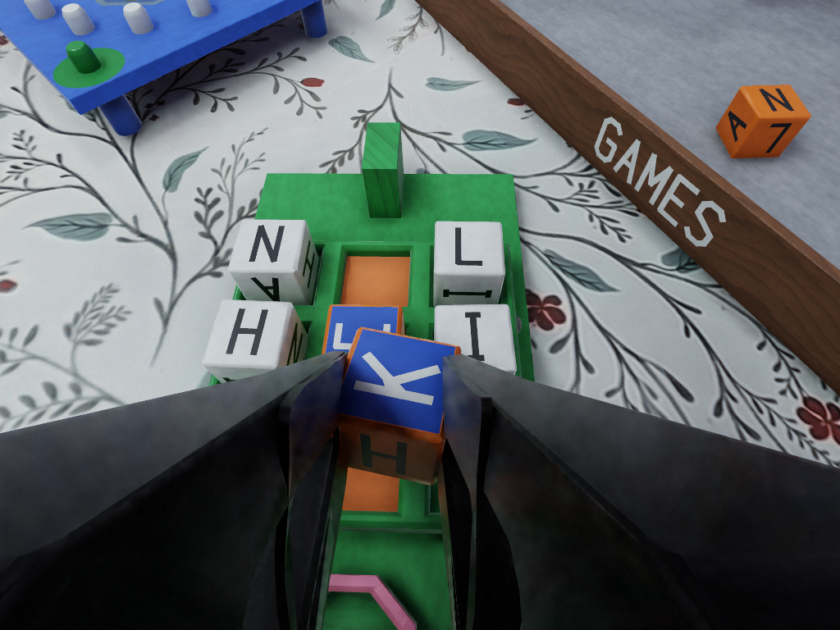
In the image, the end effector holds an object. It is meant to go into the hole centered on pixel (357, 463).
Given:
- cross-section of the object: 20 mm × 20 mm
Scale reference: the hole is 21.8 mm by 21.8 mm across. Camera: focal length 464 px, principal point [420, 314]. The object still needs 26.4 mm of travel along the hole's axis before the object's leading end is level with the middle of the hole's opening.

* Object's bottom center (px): [396, 430]
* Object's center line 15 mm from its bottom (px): [397, 392]
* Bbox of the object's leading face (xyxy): [334, 380, 451, 488]
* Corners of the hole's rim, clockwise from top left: [317, 417], [405, 419], [400, 514], [304, 512]
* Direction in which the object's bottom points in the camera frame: [-0.05, 0.65, 0.76]
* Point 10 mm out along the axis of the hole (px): [351, 454]
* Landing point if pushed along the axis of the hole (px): [402, 460]
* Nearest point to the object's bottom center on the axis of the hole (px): [339, 434]
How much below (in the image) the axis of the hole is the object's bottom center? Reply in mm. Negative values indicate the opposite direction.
-1
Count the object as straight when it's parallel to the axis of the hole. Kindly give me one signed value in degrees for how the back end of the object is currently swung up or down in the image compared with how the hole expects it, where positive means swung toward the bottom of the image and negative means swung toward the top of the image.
-10°
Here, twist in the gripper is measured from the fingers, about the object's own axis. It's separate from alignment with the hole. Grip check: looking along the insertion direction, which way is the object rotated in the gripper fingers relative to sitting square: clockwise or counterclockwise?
Clockwise
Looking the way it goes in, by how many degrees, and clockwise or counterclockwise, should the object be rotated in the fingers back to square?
It should be rotated 12° counterclockwise back to square.
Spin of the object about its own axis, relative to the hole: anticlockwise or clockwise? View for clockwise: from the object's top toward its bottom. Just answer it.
Clockwise
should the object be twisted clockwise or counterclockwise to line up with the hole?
counterclockwise
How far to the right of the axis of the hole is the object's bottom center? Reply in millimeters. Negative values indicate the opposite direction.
12
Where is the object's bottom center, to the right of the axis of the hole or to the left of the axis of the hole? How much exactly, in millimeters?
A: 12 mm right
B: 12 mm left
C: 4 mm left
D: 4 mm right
A
